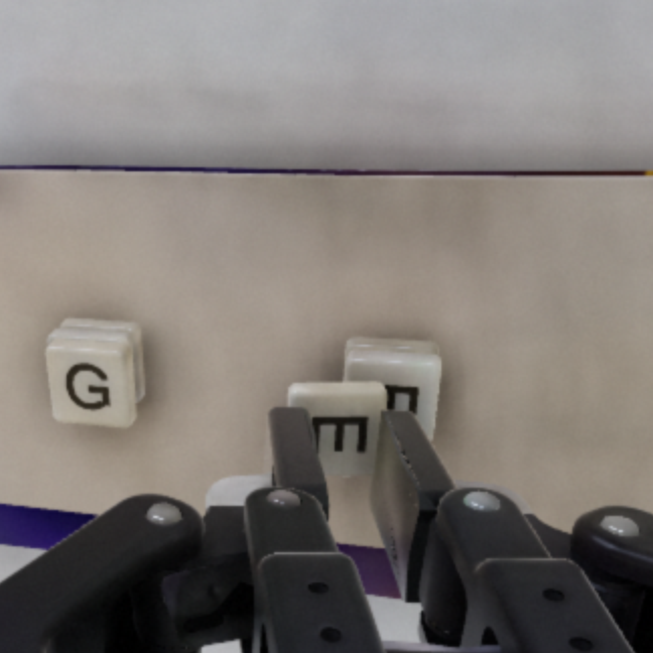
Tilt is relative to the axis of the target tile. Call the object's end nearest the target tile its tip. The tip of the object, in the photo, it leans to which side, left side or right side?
left
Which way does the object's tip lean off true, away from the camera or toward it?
Away
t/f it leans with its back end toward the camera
true
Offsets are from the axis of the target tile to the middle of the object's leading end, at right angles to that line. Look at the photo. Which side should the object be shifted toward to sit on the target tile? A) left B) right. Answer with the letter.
B
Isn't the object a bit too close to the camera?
No
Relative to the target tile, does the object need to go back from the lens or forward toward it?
Forward toward the lens, 2.4 mm.
